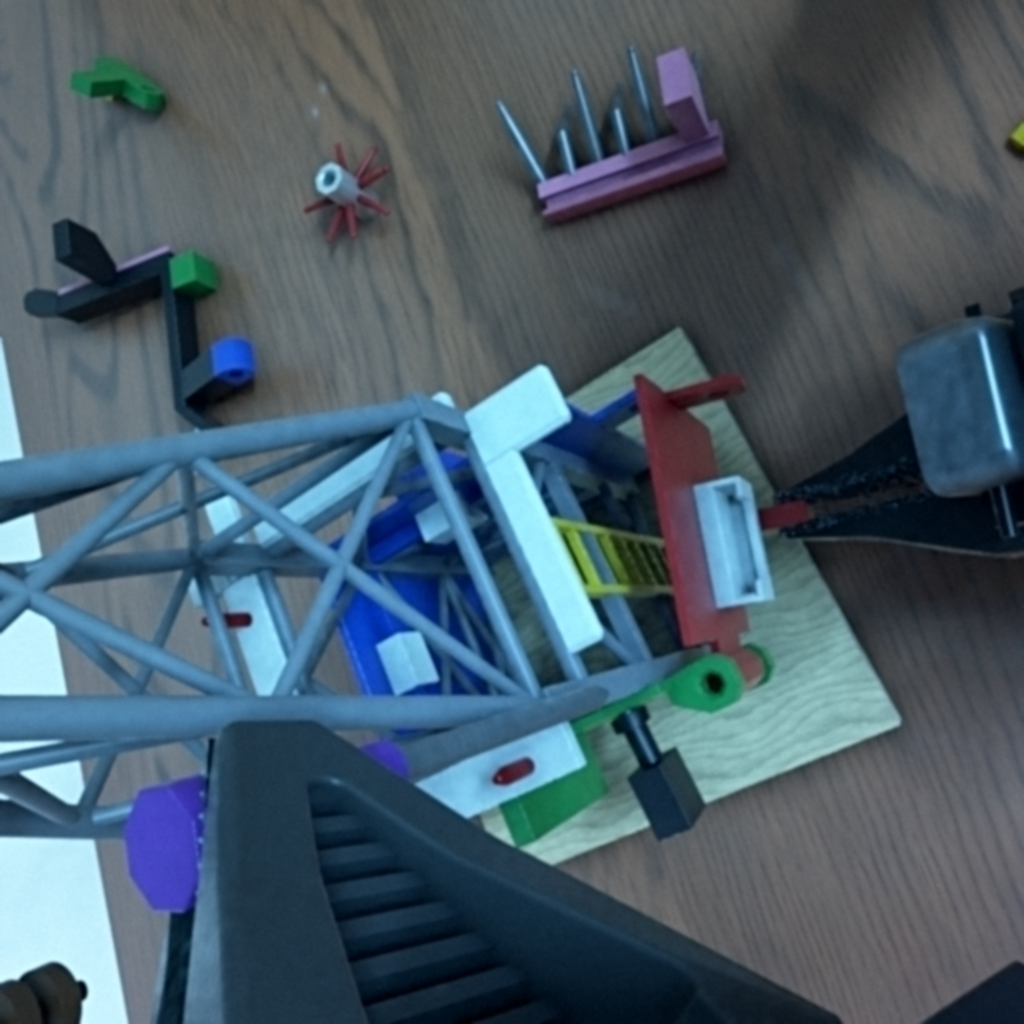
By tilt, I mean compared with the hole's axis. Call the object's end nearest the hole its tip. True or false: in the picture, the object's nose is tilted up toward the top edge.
True
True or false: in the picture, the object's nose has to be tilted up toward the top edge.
False
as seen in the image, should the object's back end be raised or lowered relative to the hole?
it should be raised.
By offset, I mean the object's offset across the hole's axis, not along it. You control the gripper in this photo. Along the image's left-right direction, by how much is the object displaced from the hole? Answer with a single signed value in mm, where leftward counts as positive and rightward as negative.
+11 mm
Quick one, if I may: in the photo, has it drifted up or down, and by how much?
Up, 4 mm
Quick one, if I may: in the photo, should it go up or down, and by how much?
Down, 4 mm
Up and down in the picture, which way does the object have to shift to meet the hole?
Down
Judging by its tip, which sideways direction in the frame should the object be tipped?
Left
